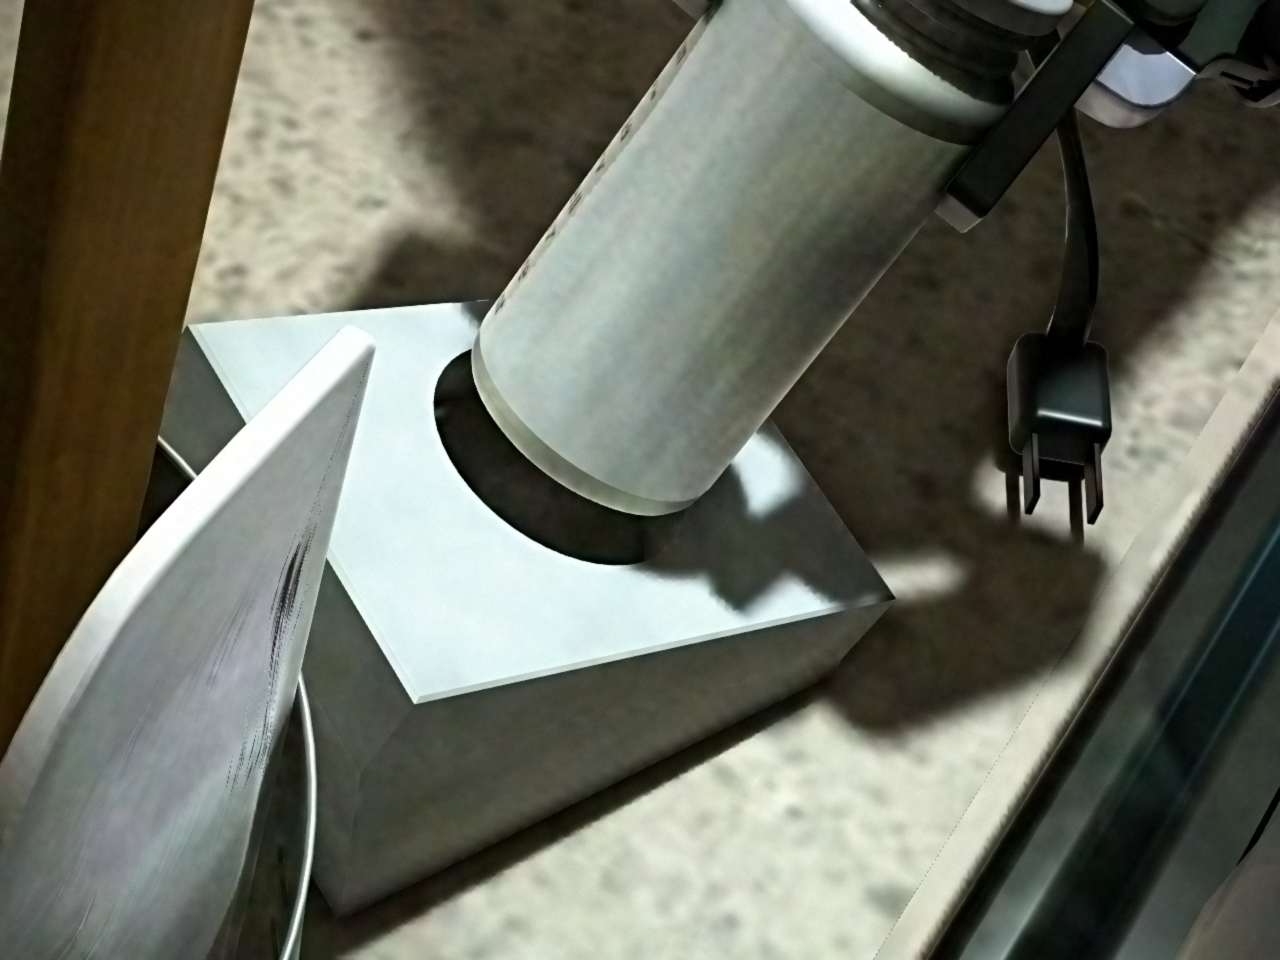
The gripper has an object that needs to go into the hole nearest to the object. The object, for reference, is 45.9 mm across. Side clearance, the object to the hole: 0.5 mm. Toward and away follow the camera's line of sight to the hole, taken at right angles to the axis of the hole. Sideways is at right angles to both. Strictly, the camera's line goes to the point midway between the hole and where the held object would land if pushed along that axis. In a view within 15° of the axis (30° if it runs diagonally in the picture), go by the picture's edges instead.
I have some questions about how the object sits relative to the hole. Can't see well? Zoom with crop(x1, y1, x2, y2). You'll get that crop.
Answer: crop(290, 0, 1060, 770)
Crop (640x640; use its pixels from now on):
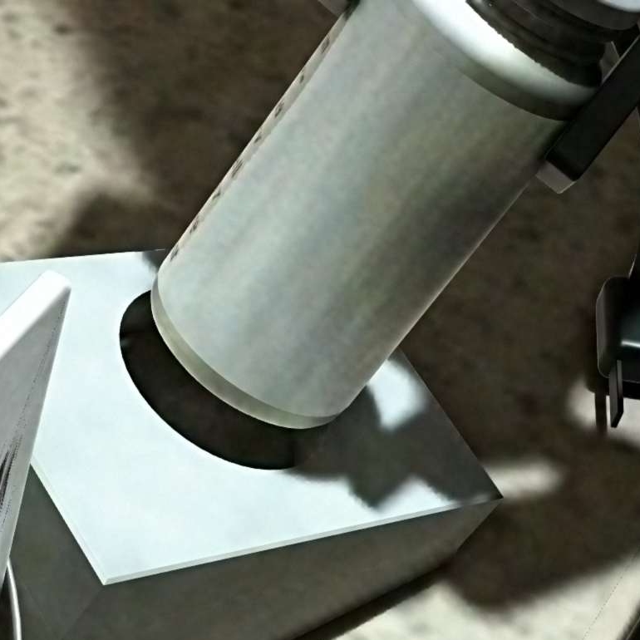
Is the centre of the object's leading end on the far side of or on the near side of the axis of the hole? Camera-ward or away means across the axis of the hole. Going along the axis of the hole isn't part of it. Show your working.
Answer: Leading end at (241, 352), hole at (225, 375)
Gap along the axis ≈ 4.0 mm
Pushed straight in, it lands at (232, 365)
Its miss has a component of 11.6 px to the far side
Scale that way ≈ 3.02 px/mm
Offset = 11.6 / 3.02 = 3.8 mm
=> far side
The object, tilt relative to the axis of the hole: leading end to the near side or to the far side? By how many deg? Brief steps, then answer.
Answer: Leading end at (241, 352)
50 mm back along its center line: (384, 166)
If it were straight, that would be at (374, 178)
The difference has a component of 17.2 px to the far side
At about 2.75 px/mm, that's 17.2 / 2.75 = 6.3 mm
Its rear end leans asin(6.3 / 50) = 7° that way, so its leading end points to the near side
=> 7° to the near side
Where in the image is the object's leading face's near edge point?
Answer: (208, 396)
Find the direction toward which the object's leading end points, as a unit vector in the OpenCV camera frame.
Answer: [-0.54, 0.69, 0.49]
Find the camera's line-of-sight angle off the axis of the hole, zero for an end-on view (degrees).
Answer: 53
